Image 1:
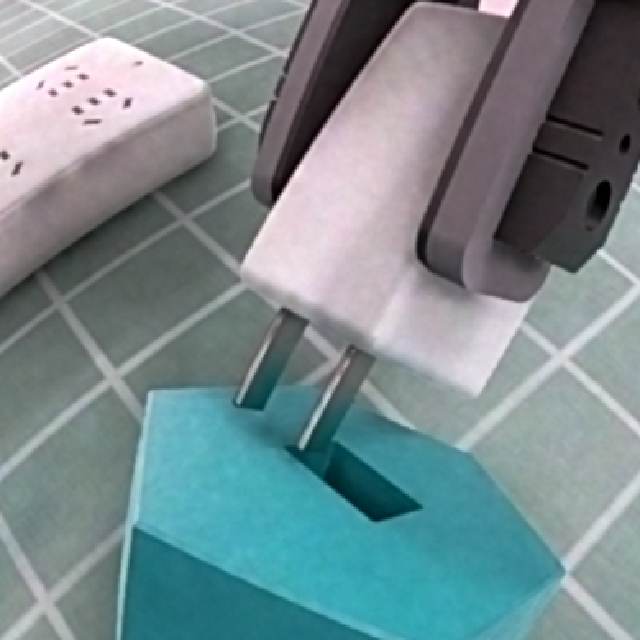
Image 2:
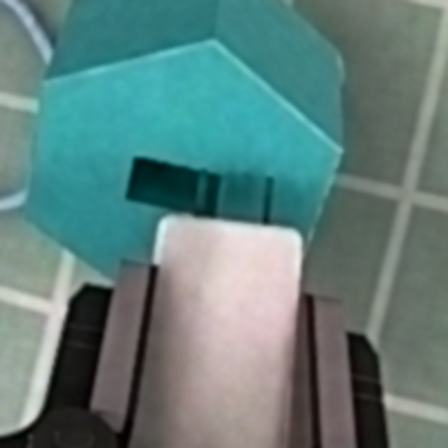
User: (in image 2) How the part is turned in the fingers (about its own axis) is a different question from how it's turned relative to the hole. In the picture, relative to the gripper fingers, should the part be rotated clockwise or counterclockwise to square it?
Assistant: It should be rotated clockwise.
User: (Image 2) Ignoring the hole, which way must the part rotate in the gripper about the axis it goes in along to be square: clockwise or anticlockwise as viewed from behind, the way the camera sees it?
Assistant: clockwise
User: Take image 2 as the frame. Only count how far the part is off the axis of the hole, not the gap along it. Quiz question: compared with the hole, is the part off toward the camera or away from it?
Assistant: Toward it
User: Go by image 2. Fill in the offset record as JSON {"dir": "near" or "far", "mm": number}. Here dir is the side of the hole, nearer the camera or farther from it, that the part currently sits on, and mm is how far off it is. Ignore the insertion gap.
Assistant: {"dir": "near", "mm": 4.8}
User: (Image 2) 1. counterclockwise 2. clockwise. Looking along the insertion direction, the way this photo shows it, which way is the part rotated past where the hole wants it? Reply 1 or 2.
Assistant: 1
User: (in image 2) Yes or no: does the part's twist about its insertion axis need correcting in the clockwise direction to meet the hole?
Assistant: Yes
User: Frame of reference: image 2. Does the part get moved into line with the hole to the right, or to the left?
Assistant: left
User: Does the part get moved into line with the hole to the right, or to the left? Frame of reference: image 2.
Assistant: left
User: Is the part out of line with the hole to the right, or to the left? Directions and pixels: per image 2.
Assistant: right
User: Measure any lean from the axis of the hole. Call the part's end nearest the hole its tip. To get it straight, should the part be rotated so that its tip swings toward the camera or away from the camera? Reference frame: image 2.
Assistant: Away from the camera
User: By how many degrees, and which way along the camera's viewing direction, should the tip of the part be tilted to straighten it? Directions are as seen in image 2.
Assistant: 14° away from the camera
